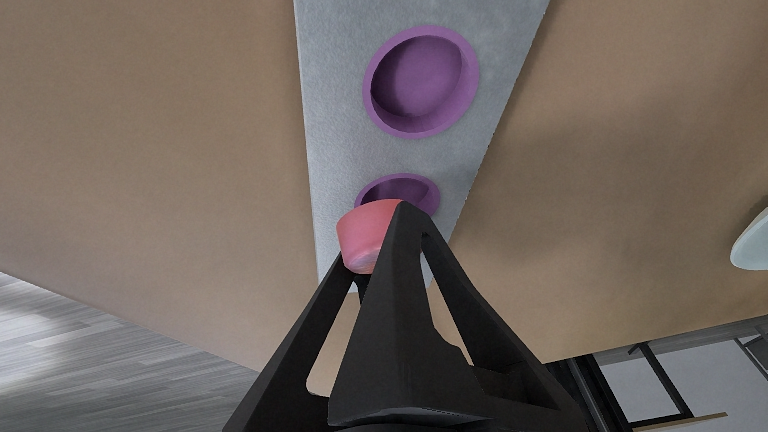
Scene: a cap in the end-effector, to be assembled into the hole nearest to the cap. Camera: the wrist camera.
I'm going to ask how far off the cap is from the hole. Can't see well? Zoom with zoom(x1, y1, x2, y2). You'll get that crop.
zoom(230, 120, 490, 380)
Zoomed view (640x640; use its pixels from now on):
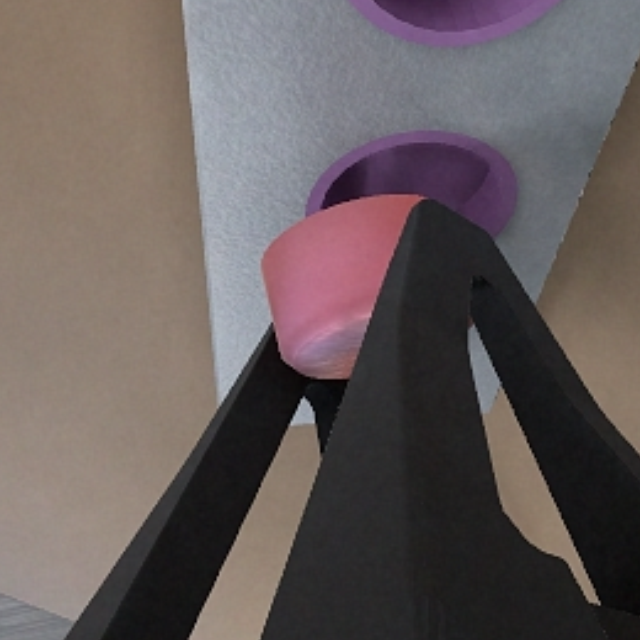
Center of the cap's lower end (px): (358, 248)
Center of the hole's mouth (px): (412, 209)
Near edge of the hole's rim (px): (403, 142)
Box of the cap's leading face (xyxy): [260, 194, 451, 293]
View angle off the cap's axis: 64°
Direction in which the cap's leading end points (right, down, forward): [-0.27, -0.85, 0.45]
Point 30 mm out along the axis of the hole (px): (442, 349)
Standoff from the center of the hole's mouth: 12 mm
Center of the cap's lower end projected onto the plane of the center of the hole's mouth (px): (350, 196)
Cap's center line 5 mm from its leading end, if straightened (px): (361, 271)

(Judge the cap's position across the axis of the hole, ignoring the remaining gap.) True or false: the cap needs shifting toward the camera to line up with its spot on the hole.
False

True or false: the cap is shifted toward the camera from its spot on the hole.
True

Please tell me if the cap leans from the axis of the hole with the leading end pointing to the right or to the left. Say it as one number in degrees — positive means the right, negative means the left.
-7

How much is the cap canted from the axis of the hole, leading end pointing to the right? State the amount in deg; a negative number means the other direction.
-7

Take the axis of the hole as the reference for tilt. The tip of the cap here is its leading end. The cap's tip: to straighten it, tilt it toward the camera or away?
Away, by 14°.

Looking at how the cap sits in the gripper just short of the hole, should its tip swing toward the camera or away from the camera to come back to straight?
Its tip should swing 14° away from the camera.
